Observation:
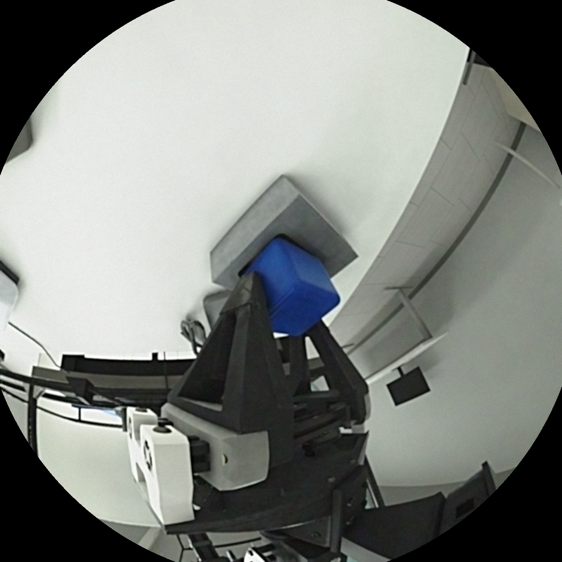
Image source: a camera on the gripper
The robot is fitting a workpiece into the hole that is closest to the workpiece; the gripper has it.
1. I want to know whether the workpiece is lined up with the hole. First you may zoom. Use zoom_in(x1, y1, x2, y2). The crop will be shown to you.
zoom_in(200, 180, 340, 320)
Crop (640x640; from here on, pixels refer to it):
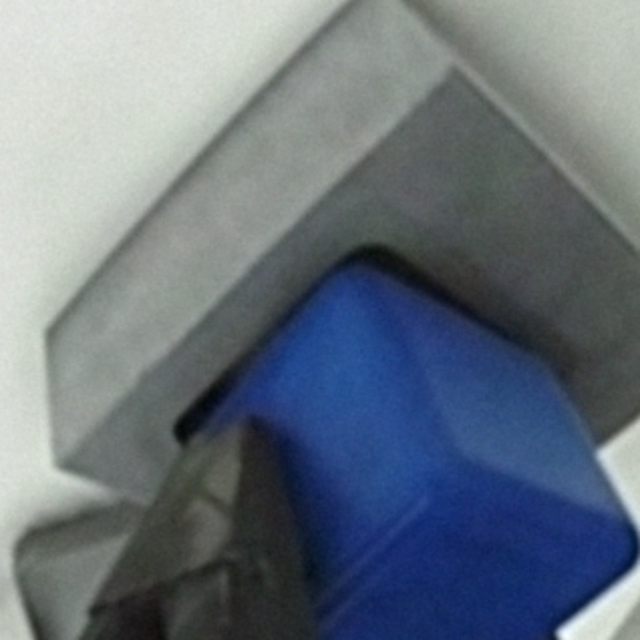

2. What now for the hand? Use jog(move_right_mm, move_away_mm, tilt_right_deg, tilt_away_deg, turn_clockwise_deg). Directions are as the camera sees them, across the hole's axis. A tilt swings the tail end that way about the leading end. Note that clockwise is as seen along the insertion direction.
jog(0.1, 0.3, 0, 1, 6)

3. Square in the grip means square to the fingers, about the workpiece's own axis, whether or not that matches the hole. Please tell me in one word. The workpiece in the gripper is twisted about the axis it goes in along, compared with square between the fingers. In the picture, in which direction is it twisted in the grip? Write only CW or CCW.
CCW

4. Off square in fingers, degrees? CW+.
-6°
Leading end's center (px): (362, 400)
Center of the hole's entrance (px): (362, 398)
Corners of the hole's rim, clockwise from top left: (159, 436), (369, 232), (547, 365), (357, 520)
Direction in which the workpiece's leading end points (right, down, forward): [-0.27, -0.73, 0.63]

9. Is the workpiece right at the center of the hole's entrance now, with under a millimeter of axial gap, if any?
Yes
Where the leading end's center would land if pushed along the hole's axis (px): (361, 397)
